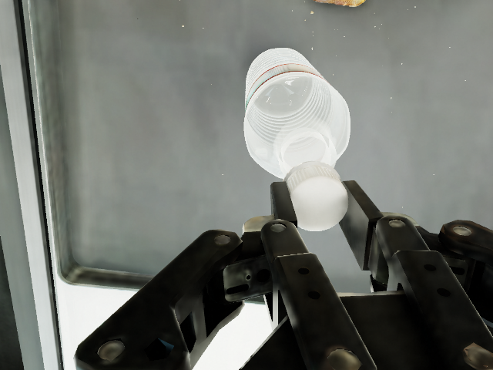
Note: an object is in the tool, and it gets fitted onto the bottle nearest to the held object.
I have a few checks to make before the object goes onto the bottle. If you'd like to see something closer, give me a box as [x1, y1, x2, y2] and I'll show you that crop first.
[240, 110, 400, 270]
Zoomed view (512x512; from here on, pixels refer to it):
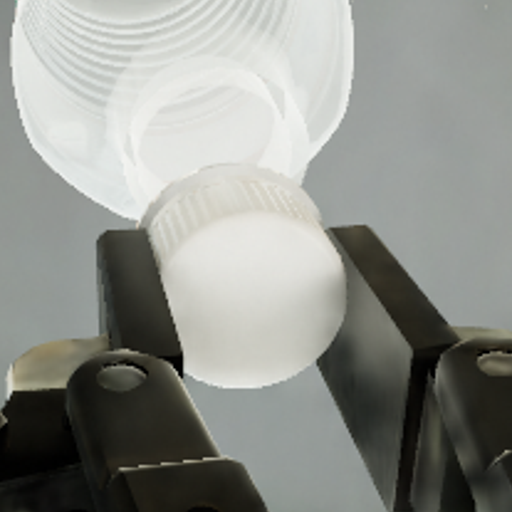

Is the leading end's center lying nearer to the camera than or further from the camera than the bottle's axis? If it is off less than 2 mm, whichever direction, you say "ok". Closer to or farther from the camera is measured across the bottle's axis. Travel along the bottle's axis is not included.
further

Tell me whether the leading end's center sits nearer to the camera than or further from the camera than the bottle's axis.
further

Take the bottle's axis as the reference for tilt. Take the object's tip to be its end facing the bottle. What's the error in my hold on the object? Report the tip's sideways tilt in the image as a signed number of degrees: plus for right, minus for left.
-4°

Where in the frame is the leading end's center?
(226, 253)

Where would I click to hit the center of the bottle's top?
(213, 158)

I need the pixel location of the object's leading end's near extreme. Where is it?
(199, 166)

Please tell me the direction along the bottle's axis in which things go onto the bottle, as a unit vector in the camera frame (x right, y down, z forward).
[0.02, -0.43, 0.90]

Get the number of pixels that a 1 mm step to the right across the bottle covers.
7.1

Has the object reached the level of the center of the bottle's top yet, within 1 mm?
no

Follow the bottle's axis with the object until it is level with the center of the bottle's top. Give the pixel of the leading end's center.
(218, 224)

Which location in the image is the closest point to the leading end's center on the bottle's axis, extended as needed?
(222, 184)

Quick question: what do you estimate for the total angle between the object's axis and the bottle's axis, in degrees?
4
